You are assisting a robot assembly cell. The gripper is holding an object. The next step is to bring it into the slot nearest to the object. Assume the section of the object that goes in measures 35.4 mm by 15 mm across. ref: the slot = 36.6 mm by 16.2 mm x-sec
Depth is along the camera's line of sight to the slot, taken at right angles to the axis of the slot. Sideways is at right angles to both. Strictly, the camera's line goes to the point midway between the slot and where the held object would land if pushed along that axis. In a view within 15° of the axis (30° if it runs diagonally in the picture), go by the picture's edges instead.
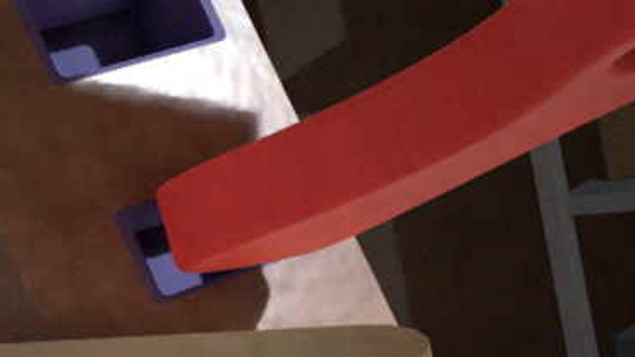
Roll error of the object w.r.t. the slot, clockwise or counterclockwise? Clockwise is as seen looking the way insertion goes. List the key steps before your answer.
Across its leading end, its midline runs from [211, 189] to [234, 270]
Matched to the slot, that would run from [207, 190] to [239, 268]
So it's rolled about 8° clockwise
Final answer: clockwise
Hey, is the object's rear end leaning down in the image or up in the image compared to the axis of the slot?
down
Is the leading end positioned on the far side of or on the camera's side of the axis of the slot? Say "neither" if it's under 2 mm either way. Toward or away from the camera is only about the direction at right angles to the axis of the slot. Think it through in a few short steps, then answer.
Leading end at [223, 229], slot at [222, 228]
Gap along the axis ≈ 6.0 mm
Pushed straight in, it lands at [206, 241]
Its miss has a component of 21.4 px towards the camera
Scale that way ≈ 4.39 px/mm
Offset = 21.4 / 4.39 = 4.9 mm
Final answer: camera's side
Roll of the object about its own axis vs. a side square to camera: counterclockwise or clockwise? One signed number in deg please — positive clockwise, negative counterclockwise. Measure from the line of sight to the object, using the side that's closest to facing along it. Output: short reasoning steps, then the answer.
Across its leading end, its midline runs from [211, 189] to [234, 270]
Square to the camera, that would run from [203, 191] to [242, 267]
So it's rolled about 15° clockwise
Final answer: 15
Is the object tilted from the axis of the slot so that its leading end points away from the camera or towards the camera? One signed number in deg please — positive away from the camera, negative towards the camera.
-1
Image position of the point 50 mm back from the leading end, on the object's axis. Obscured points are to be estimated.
[408, 133]
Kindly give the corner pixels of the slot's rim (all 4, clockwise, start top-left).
[124, 213], [277, 162], [315, 241], [163, 297]
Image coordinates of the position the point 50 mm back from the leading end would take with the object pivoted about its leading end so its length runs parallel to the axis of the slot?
[390, 111]
